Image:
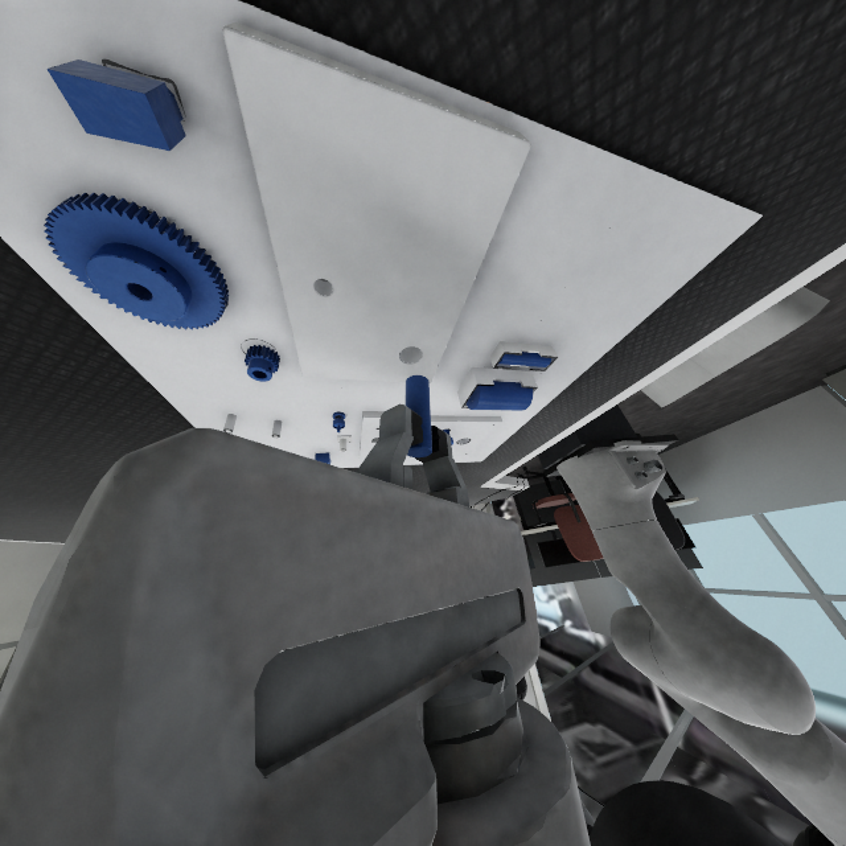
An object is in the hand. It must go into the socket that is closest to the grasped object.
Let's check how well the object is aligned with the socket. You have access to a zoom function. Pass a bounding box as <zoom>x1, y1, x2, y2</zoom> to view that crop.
<zoom>300, 270, 520, 490</zoom>
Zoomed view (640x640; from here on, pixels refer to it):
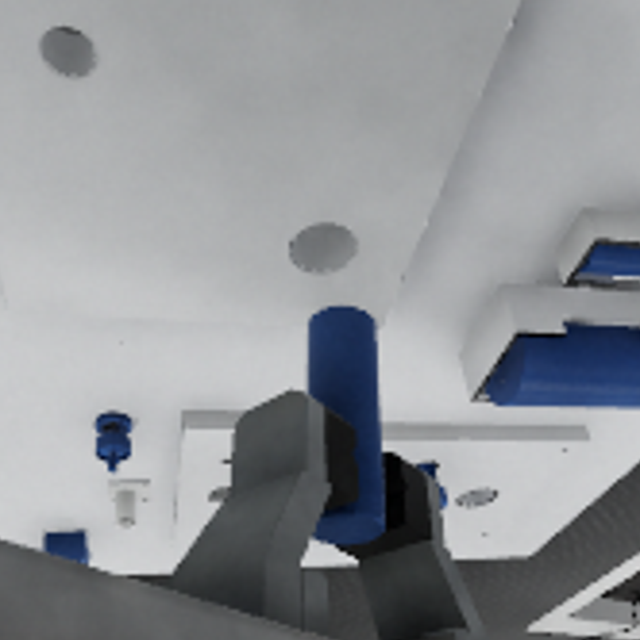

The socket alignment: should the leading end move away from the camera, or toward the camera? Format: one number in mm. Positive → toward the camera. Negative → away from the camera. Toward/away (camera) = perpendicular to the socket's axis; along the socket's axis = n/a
-12

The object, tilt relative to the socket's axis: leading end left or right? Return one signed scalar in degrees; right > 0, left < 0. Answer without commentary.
7
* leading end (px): [341, 326]
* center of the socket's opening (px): [324, 250]
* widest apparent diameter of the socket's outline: 68 px
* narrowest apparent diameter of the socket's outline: 49 px
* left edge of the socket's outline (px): [290, 255]
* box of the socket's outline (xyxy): [289, 224, 357, 273]
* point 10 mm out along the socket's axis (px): [328, 279]
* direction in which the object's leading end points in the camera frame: [-0.02, -0.87, 0.50]
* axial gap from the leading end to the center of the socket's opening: 35 mm
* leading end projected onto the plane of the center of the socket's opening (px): [323, 215]
